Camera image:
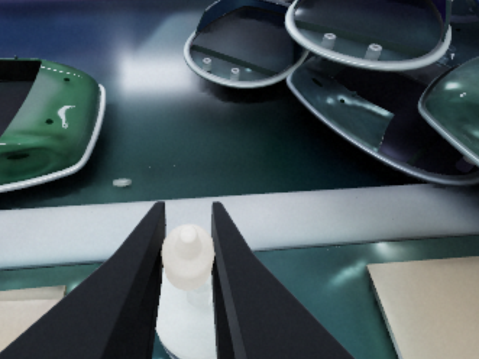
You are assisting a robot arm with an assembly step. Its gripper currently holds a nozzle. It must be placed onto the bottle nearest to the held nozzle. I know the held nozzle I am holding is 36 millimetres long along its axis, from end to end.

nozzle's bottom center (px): (188, 263)
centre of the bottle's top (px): (199, 280)
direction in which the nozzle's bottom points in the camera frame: [-0.04, 0.61, 0.79]
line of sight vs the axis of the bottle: 17°
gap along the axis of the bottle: 22.7 mm
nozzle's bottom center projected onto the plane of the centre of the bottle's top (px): (190, 283)
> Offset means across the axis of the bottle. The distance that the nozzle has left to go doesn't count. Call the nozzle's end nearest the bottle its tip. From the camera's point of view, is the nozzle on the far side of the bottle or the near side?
The near side
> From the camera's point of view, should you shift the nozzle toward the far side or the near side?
The far side
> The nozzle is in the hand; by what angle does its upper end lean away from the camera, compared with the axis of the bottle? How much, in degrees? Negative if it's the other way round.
-7
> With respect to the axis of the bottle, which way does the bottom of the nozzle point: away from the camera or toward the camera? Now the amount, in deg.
away, 7°
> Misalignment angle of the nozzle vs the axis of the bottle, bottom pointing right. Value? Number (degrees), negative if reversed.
0
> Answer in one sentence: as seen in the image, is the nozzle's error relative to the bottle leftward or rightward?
Its error is leftward.
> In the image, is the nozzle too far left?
Yes
